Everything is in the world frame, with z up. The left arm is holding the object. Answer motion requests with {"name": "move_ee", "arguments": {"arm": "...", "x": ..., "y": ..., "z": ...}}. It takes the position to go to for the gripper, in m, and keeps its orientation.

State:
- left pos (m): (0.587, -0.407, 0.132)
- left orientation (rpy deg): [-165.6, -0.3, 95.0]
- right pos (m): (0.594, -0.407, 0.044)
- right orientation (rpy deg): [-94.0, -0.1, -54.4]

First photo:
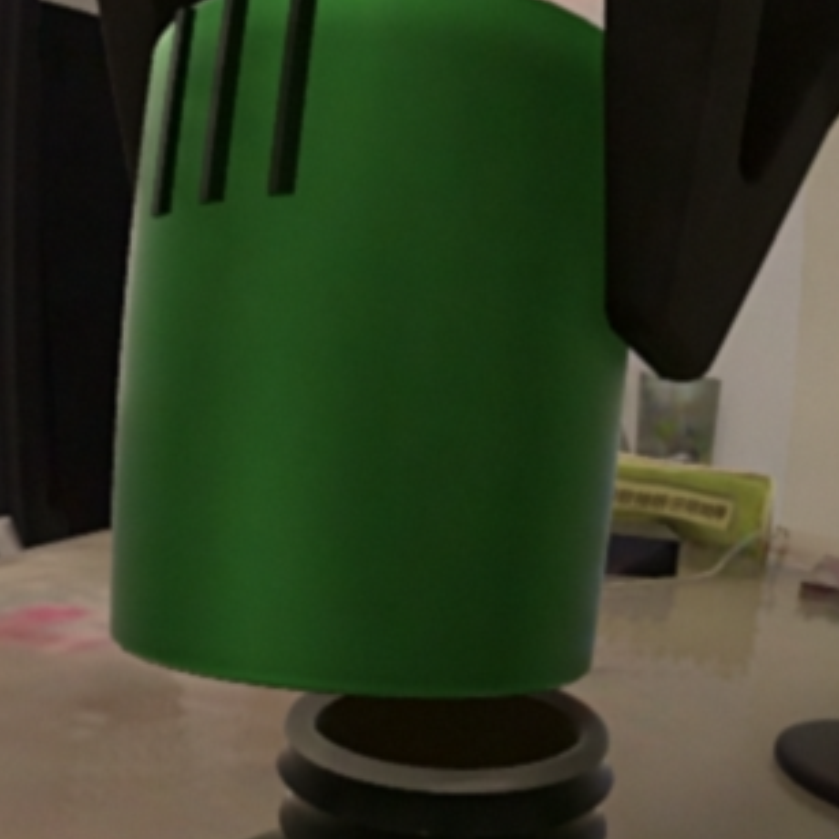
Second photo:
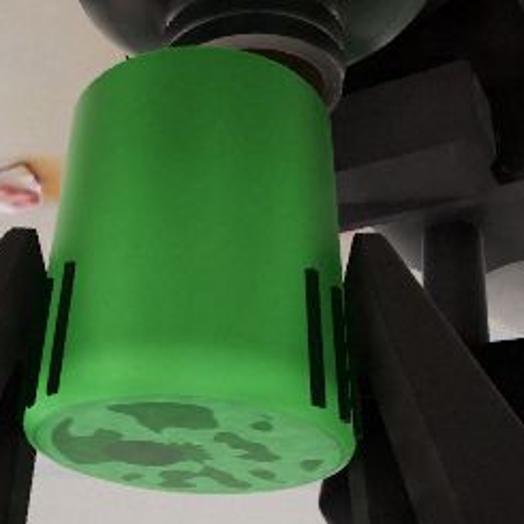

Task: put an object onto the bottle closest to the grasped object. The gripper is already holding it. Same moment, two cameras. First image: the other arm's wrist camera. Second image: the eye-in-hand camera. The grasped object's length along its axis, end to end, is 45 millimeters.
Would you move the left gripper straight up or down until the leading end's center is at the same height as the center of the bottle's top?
{"name": "move_ee", "arguments": {"arm": "left", "x": 0.587, "y": -0.407, "z": 0.127}}
